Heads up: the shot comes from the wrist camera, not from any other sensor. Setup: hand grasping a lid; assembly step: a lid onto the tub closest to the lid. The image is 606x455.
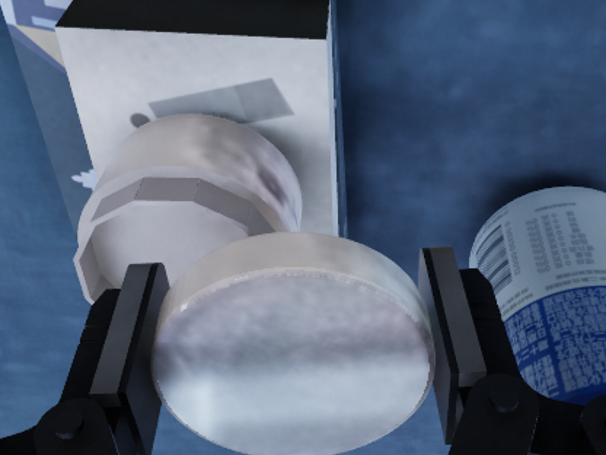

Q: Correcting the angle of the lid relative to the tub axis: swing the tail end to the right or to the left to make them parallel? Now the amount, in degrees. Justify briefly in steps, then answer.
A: Leading end at (295, 332)
10 mm back along its center line: (294, 367)
If it were straight, that would be at (290, 367)
The difference has a component of 3.9 px to the right
At about 4.81 px/mm, that's 3.9 / 4.81 = 0.8 mm
Its tail end leans asin(0.8 / 10) = 5° that way, so its leading end points to the left
=> 5° left

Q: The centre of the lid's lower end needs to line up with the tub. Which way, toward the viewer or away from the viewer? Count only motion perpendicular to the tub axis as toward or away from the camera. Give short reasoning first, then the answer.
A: Leading end at (295, 332), tub at (178, 282)
Gap along the axis ≈ 22.8 mm
Pushed straight on, it lands at (303, 262)
Its miss has a component of 44.7 px toward the viewer
Scale that way ≈ 2.99 px/mm
Offset = 44.7 / 2.99 = 14.9 mm
=> Away
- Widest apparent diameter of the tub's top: 212 px
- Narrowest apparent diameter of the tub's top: 148 px
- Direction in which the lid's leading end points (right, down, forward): [-0.04, -0.61, 0.79]
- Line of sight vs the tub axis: 45°
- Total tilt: 5°
